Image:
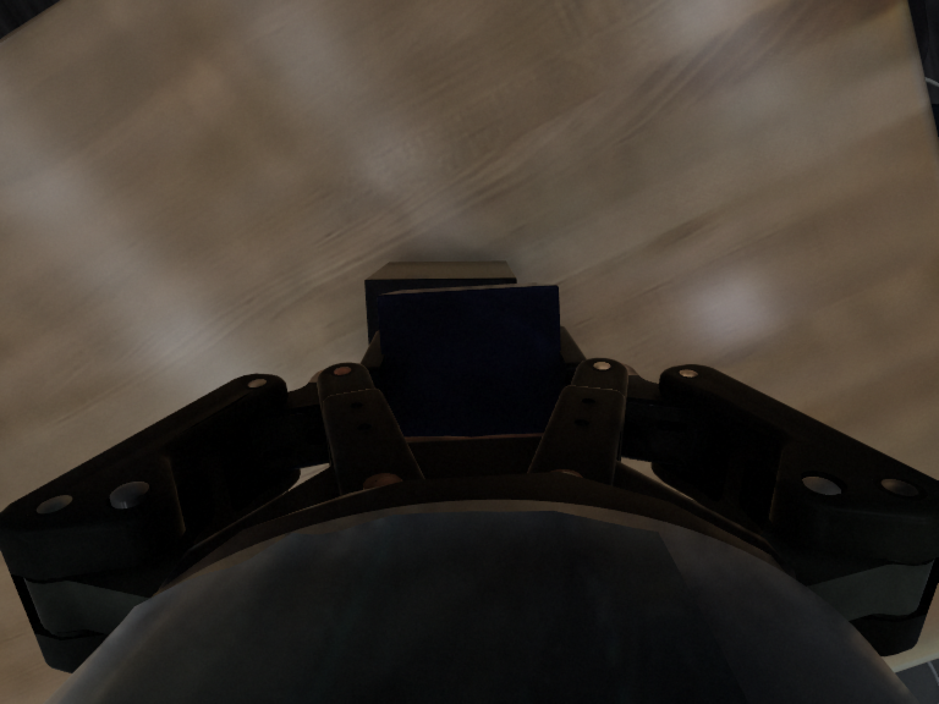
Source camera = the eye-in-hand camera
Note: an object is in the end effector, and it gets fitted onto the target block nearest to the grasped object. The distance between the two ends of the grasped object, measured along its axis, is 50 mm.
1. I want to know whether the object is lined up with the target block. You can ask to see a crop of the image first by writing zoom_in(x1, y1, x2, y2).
zoom_in(300, 110, 680, 490)
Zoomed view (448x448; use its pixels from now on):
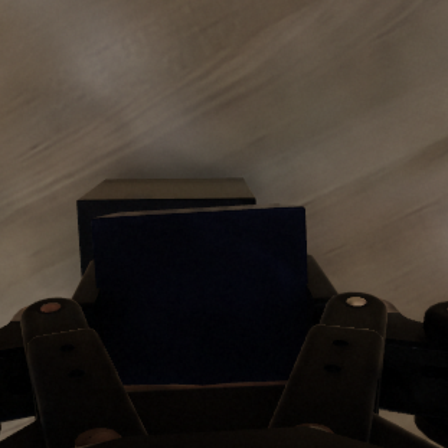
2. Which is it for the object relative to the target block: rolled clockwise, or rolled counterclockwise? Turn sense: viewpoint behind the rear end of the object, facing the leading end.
Counterclockwise
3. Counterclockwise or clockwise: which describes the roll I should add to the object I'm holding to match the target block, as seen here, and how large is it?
Clockwise, 3°.
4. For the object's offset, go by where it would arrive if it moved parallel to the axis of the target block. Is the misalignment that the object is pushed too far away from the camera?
No
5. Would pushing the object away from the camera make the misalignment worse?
No
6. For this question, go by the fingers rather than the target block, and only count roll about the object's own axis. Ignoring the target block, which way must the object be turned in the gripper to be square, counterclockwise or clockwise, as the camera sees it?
It must be turned clockwise in the gripper.
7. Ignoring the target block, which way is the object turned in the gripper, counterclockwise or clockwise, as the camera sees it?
It's turned counterclockwise in the gripper.
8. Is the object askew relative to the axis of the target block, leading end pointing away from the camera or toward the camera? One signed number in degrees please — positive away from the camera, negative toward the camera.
8
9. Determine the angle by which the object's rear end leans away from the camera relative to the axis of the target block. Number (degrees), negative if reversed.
-8
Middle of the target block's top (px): [168, 285]
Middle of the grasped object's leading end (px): [202, 286]
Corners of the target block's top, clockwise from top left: [74, 199], [256, 197], [254, 365], [86, 366]
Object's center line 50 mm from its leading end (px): [203, 318]
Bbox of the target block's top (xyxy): [74, 197, 256, 366]
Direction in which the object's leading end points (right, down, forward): [0.00, -0.15, 0.99]
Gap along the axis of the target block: 37 mm
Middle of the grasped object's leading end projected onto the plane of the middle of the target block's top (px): [203, 258]
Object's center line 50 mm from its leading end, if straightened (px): [201, 345]
